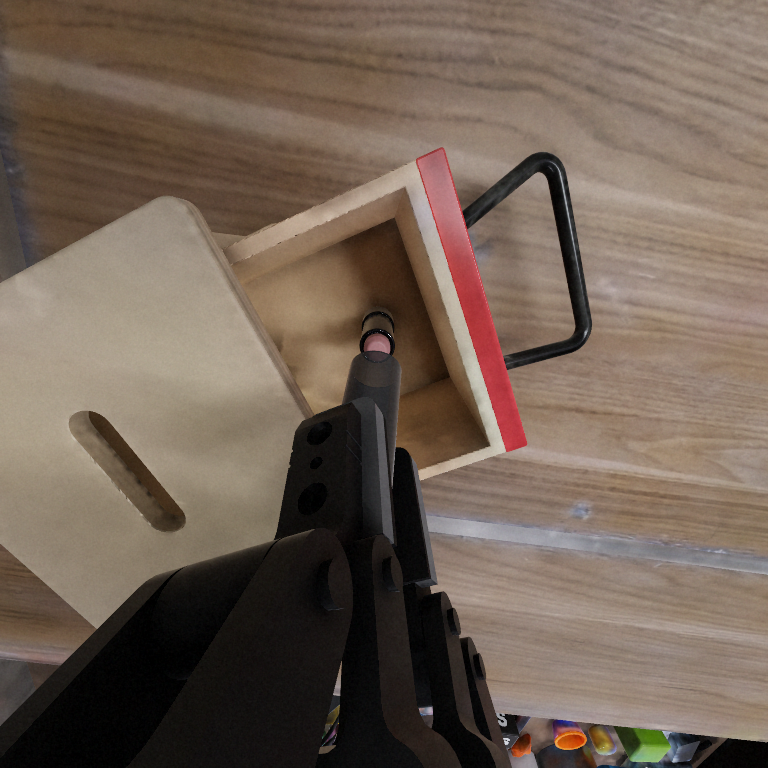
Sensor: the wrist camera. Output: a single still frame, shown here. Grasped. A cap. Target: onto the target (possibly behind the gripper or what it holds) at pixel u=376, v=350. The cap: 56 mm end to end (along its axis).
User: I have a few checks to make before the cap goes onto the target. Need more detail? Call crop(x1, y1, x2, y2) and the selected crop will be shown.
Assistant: crop(300, 330, 400, 430)
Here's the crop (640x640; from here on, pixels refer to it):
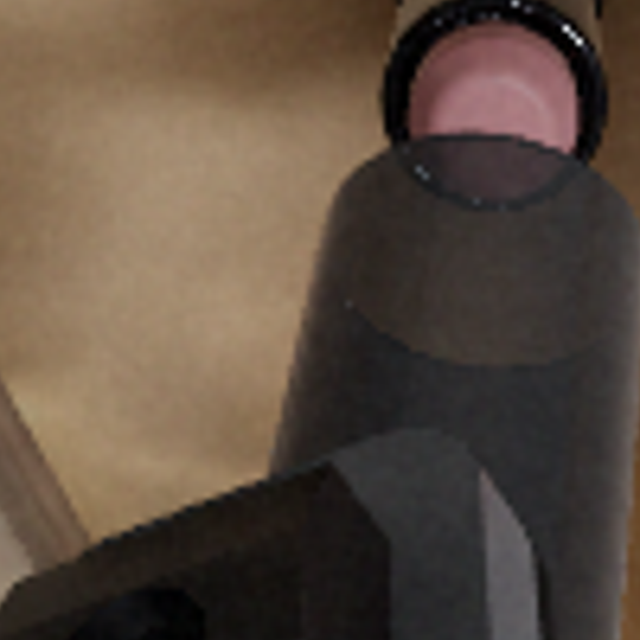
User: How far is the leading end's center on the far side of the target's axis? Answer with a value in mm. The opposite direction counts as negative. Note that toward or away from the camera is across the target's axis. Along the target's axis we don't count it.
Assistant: 0.6
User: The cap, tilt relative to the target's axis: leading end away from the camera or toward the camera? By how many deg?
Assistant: toward, 25 deg
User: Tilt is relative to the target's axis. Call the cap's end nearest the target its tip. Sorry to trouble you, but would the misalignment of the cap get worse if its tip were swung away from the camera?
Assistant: No
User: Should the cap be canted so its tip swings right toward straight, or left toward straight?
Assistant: Left
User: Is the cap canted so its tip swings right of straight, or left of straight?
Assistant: Right
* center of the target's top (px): [492, 131]
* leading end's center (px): [485, 257]
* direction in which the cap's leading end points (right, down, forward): [0.09, -0.71, 0.69]
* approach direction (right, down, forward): [0.00, -0.37, 0.93]
